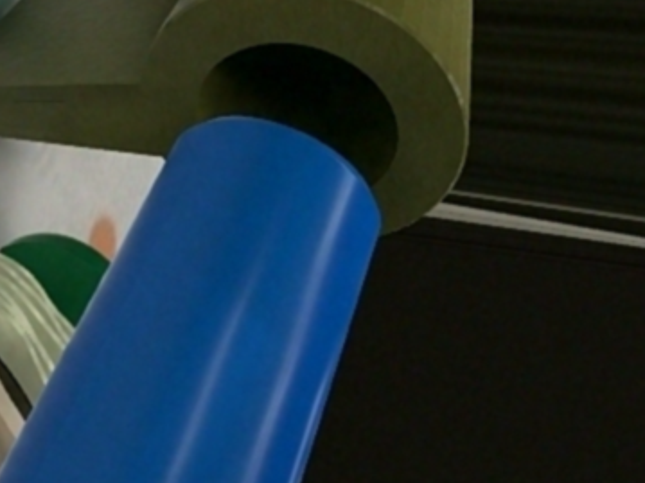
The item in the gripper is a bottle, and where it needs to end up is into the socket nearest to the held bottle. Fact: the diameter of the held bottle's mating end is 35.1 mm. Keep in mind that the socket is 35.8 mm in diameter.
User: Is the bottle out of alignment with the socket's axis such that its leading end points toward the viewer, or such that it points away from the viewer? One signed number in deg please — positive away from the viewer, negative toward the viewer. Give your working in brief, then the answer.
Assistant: Leading end at (278, 177)
30 mm back along its center line: (204, 352)
If it were straight, that would be at (228, 334)
The difference has a component of 32.9 px away from the viewer
At about 4.09 px/mm, that's 32.9 / 4.09 = 8.0 mm
Its tail end leans asin(8.0 / 30) = 15° that way, so its leading end points toward the viewer
Answer: -15
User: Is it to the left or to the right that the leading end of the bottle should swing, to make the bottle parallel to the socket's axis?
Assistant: Left
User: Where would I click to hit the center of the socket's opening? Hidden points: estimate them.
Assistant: (293, 128)
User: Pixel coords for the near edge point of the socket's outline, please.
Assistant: (318, 48)
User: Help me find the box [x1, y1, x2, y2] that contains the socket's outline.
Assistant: [196, 42, 398, 202]
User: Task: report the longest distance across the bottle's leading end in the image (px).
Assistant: 207
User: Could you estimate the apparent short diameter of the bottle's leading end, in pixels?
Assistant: 99
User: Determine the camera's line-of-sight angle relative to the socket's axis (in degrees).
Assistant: 42
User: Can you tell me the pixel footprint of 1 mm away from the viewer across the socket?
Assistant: 4.3
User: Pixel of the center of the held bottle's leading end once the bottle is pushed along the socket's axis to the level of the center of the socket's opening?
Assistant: (293, 130)
